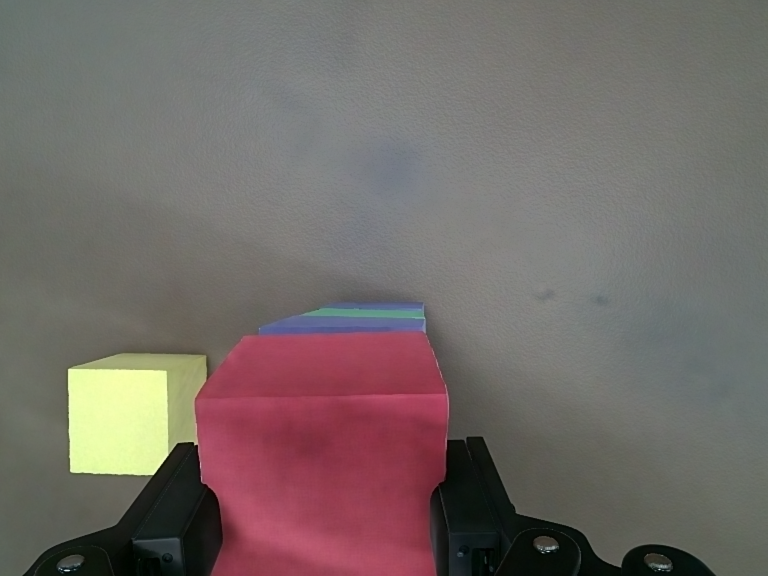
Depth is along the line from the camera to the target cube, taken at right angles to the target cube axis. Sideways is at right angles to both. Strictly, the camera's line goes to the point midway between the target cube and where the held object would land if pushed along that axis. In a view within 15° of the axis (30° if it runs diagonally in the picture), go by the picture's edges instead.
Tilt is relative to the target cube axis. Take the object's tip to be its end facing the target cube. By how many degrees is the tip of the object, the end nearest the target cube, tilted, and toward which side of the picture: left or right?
10° to the left

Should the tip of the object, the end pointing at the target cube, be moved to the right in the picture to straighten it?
Yes

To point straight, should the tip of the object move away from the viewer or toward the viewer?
away
